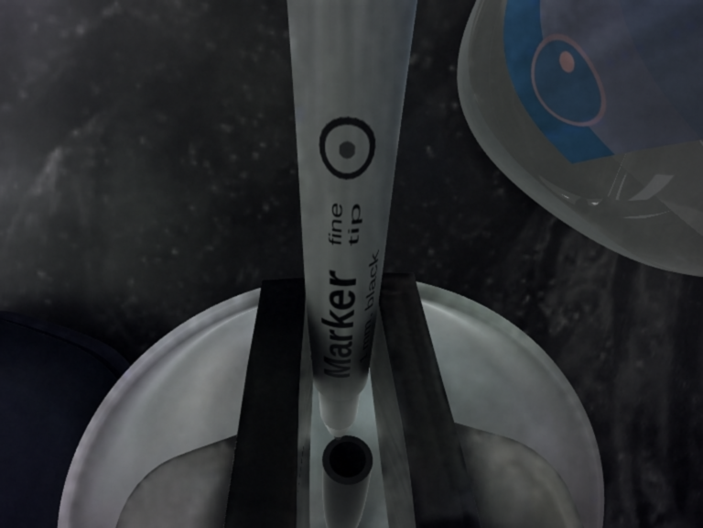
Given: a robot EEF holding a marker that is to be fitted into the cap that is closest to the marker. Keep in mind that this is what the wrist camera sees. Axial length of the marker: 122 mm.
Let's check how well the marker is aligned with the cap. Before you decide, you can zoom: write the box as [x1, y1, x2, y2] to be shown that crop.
[230, 340, 400, 510]
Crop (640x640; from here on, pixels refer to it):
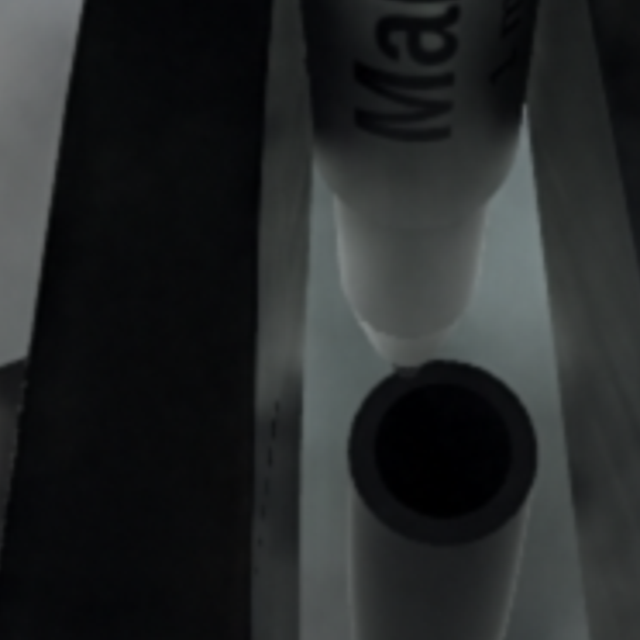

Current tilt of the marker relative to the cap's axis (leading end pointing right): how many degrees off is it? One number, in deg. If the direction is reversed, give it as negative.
0

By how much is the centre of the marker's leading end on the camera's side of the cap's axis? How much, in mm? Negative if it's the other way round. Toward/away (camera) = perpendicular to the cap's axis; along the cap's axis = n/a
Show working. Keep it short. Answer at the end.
Leading end at (406,368), cap at (442,448)
Gap along the axis ≈ 3.8 mm
Pushed straight in, it lands at (405,398)
Its miss has a component of 46.6 px away from the camera
Scale that way ≈ 14.02 px/mm
Offset = 46.6 / 14.02 = 3.3 mm
Final answer: -3.3

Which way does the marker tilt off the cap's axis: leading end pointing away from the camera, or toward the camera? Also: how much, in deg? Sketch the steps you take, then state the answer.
If it were straight, the marker would be seen about 31° from end-on
It's seen about 19° from end-on
Its tail end leans 31 - 19 = 12° toward the camera, so its leading end points away from the camera
Final answer: away, 12 degrees
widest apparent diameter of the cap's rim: 138 px
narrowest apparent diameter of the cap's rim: 133 px
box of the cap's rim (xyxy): [374, 383, 511, 518]
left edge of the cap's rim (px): (373,443)
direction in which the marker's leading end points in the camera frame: [-0.04, 0.67, 0.74]
